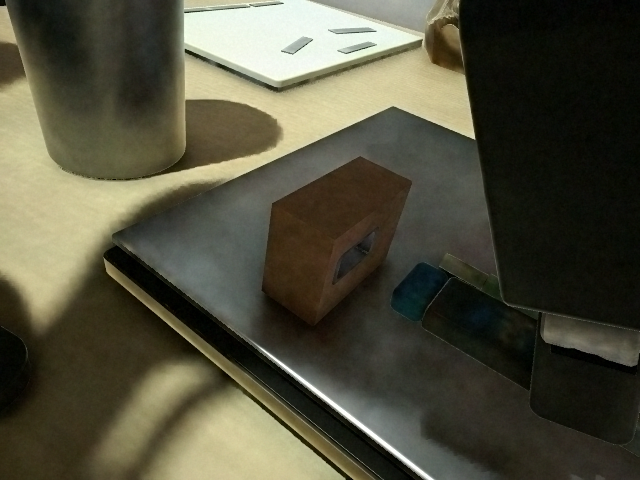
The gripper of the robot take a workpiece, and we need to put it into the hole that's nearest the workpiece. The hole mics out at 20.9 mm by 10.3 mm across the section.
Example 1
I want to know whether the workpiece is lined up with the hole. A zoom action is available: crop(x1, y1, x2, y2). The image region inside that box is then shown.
crop(310, 100, 620, 410)
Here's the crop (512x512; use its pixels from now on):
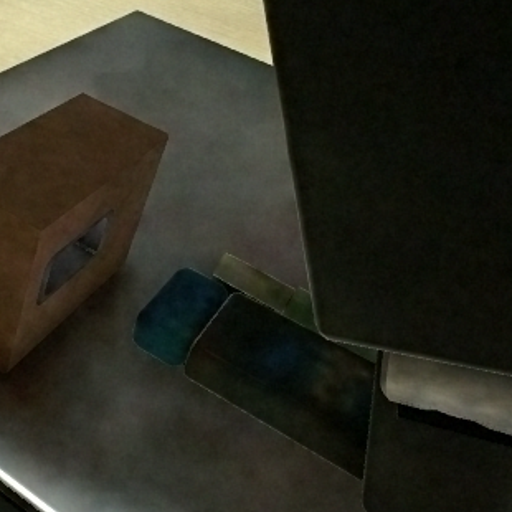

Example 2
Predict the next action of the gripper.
Turn the workpiece 4.3° clockwise, as seen from its back end. Then guide it straight in.

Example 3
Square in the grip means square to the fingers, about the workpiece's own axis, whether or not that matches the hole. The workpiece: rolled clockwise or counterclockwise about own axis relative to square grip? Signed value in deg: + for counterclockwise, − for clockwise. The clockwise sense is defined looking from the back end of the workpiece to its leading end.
9.5

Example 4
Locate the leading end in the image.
(154, 300)

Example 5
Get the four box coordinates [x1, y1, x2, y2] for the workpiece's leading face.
[125, 259, 182, 344]

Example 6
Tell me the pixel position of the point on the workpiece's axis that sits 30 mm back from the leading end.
(306, 385)

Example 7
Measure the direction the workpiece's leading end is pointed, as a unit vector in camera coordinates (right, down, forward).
[-0.79, -0.45, 0.41]

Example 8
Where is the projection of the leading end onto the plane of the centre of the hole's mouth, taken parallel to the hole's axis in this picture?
(77, 255)

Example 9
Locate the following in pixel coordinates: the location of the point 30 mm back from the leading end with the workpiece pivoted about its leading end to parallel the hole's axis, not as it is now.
(303, 388)

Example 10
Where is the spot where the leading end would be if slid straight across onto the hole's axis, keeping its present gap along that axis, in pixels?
(154, 301)
